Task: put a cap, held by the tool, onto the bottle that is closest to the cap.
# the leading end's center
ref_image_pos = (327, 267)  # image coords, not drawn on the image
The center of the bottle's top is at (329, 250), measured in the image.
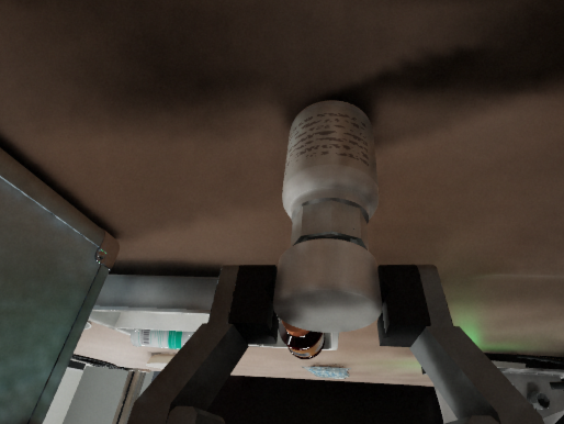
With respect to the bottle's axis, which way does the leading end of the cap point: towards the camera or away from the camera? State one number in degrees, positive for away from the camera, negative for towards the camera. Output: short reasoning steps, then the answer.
If it were straight, the cap would be seen about 67° from end-on
It's seen about 58° from end-on
Its back end leans 67 - 58 = 9° towards the camera, so its leading end points away from the camera
So: +9
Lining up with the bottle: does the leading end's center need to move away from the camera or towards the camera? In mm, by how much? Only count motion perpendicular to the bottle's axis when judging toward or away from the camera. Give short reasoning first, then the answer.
Leading end at (327, 267), bottle at (329, 250)
Gap along the axis ≈ 5.6 mm
Pushed straight on, it lands at (327, 250)
Its miss has a component of 0.4 px away from the camera
Scale that way ≈ 1.43 px/mm
Offset = 0.4 / 1.43 = 0.3 mm
So: 0.3 mm towards
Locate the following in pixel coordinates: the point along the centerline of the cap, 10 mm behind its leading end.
(326, 298)
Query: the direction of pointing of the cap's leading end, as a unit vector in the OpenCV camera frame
[0.05, -0.74, 0.67]
